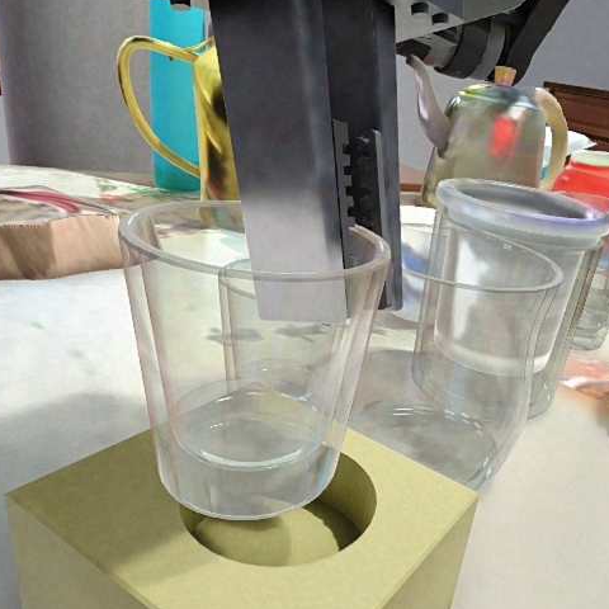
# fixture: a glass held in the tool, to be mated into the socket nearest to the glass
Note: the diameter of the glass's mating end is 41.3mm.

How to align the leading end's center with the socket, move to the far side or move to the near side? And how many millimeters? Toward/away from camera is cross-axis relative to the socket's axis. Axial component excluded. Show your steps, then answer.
Leading end at (251, 464), socket at (282, 493)
Gap along the axis ≈ 3.5 mm
Pushed straight in, it lands at (250, 477)
Its miss has a component of 16.0 px to the far side
Scale that way ≈ 2.88 px/mm
Offset = 16.0 / 2.88 = 5.6 mm
Answer: Near side, 5.6 mm
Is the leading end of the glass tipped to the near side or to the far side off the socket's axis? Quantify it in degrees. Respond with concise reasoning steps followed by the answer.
If it were straight, the glass would be seen about 53° from end-on
It's seen about 53° from end-on
Its back end leans 53 - 53 = 0°
Answer: 0°
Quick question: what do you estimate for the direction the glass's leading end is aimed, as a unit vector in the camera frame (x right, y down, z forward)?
[-0.17, 0.90, 0.40]
